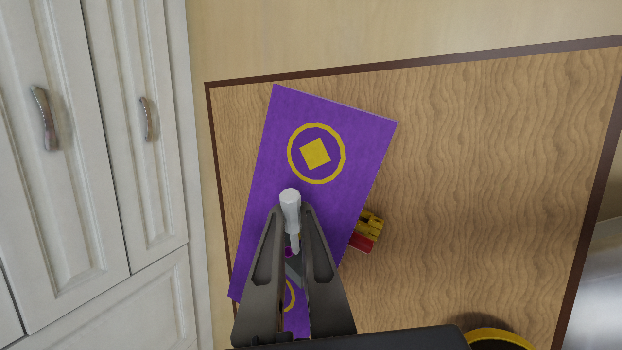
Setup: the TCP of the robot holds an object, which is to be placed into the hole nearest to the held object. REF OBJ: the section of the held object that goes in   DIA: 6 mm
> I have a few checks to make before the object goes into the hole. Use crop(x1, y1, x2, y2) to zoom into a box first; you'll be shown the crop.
crop(240, 200, 340, 300)
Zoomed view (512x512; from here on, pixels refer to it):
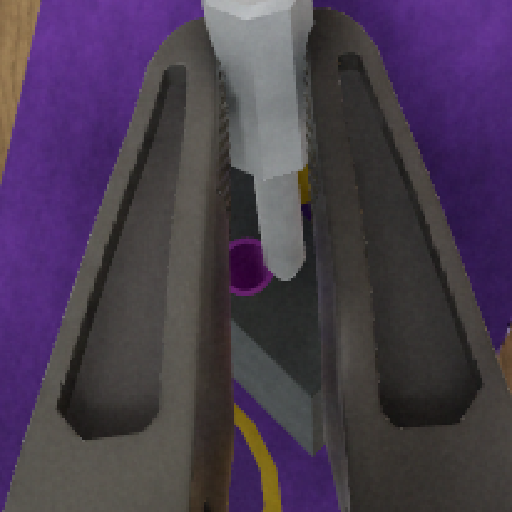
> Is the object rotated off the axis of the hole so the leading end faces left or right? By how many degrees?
right, 1°
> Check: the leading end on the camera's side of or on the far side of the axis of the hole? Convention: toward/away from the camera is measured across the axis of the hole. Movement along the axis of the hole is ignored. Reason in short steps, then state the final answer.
Leading end at (285, 271), hole at (245, 266)
Gap along the axis ≈ 13.0 mm
Pushed straight in, it lands at (287, 300)
Its miss has a component of 40.4 px towards the camera
Scale that way ≈ 6.28 px/mm
Offset = 40.4 / 6.28 = 6.4 mm
So: camera's side
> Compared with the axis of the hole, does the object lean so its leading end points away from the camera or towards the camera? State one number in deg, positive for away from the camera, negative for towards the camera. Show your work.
Leading end at (285, 271)
50 mm back along its center line: (261, 47)
If it were straight, that would be at (275, 118)
The difference has a component of 76.4 px away from the camera
At about 7.56 px/mm, that's 76.4 / 7.56 = 10.1 mm
Its rear end leans asin(10.1 / 50) = 12° that way, so its leading end points towards the camera
So: -12
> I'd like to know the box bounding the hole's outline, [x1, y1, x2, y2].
[221, 243, 269, 290]
